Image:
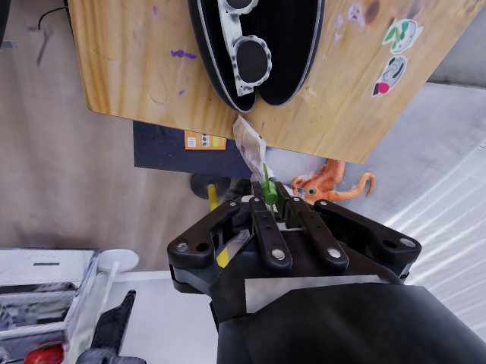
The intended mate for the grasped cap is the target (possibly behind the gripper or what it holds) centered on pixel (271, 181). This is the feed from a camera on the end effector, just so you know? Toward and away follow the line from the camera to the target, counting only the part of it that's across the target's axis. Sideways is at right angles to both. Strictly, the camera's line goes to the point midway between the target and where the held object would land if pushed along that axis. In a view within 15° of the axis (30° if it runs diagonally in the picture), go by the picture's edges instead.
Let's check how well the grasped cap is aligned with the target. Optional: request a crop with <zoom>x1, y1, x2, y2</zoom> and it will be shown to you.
<zoom>200, 130, 300, 230</zoom>
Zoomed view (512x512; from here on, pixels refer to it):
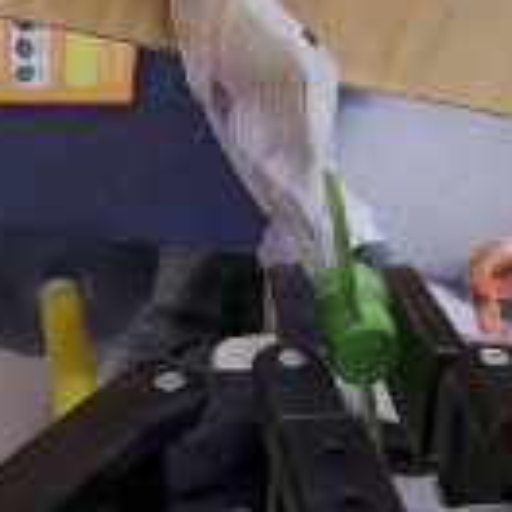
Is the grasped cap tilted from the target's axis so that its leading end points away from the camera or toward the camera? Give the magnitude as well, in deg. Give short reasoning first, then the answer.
Leading end at x=339, y=302
20 mm back along its center line: x=367, y=357
If it were straight, that would be at x=380, y=370
The difference has a component of 15.4 px toward the camera
At about 3.67 px/mm, that's 15.4 / 3.67 = 4.2 mm
Its back end leans asin(4.2 / 20) = 12° that way, so its leading end points away from the camera
So: Away, 12 degrees
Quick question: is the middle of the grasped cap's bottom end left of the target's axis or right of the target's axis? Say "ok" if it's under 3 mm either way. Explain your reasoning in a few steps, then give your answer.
Leading end at x=339, y=302, target at x=365, y=264
Gap along the axis ≈ 7.8 mm
Pushed straight on, it lands at x=324, y=278
Its miss has a component of 41.5 px left
Scale that way ≈ 4.92 px/mm
Offset = 41.5 / 4.92 = 8.4 mm
So: Left
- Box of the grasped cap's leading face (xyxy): [294, 261, 383, 340]
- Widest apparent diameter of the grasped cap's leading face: 93 px
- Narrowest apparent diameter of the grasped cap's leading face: 77 px
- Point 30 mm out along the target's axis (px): x=431, y=361
